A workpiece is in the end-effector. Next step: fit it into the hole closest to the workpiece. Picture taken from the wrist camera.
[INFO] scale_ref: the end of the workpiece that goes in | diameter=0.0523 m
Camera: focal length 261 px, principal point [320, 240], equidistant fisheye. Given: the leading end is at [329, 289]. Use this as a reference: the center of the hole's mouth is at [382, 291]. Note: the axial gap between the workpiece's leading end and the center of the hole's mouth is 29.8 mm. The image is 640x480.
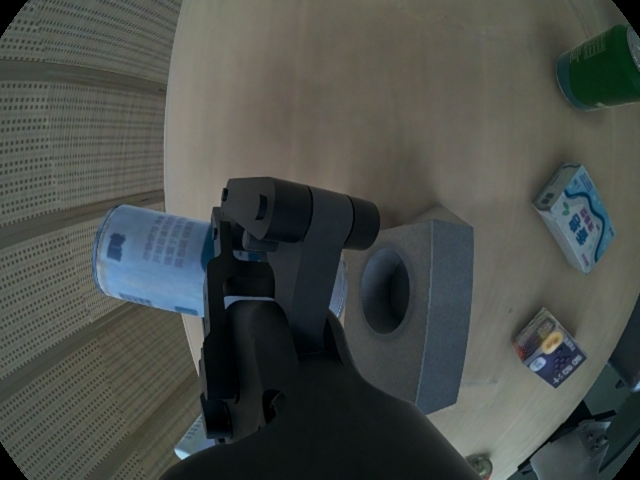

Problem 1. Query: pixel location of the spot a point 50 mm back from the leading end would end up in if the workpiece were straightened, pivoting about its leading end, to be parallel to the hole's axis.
[247, 285]
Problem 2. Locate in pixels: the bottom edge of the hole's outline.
[380, 333]
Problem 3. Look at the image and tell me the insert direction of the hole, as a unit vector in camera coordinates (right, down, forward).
[0.94, 0.10, 0.34]
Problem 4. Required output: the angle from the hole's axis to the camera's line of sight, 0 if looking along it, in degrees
56°
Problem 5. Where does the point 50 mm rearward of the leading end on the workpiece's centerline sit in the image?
[247, 277]
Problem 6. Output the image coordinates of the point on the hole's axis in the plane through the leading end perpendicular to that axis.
[338, 290]
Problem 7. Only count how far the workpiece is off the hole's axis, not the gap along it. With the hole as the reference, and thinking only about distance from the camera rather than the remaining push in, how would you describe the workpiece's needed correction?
Closer to the camera
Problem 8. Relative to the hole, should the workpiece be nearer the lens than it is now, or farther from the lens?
Nearer
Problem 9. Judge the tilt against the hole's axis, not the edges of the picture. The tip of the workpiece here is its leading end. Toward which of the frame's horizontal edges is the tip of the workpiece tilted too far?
Toward the bottom edge
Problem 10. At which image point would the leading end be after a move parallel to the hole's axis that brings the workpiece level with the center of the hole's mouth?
[370, 290]
